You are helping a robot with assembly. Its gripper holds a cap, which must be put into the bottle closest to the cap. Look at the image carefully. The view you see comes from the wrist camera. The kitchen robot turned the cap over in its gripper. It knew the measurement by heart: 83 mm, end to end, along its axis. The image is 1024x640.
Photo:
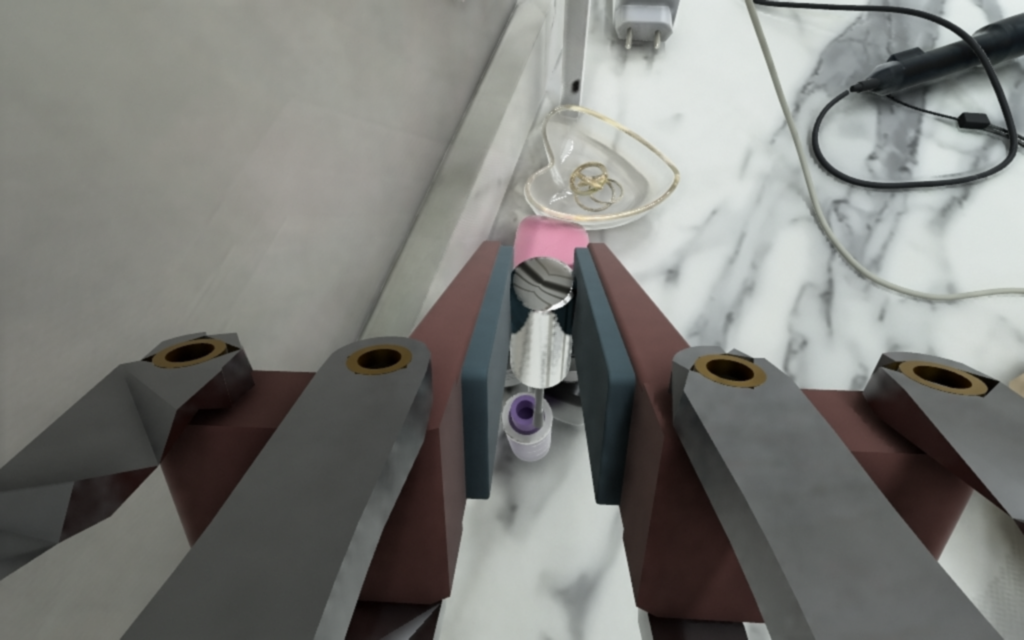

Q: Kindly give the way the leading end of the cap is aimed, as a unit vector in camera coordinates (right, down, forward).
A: [0.04, 0.54, 0.84]
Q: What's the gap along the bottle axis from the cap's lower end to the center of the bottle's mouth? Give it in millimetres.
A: Can't tell exactly when looking along the axis: roughly 0 to 15 mm. A side view would help.
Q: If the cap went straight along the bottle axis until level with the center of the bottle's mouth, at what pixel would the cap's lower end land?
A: (538, 424)
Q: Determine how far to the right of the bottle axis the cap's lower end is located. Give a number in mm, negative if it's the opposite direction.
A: +5
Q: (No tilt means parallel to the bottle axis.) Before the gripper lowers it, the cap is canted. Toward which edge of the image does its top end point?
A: Right
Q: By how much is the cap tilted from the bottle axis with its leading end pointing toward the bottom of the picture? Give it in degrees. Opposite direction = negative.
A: +8
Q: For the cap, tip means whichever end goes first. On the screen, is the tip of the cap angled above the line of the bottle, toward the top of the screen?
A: No
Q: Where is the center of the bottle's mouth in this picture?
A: (525, 409)
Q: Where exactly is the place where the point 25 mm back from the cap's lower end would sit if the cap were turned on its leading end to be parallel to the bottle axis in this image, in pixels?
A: (537, 405)
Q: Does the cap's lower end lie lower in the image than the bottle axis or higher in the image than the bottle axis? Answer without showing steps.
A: Lower
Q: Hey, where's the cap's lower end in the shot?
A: (538, 423)
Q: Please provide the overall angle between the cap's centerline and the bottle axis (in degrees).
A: 8
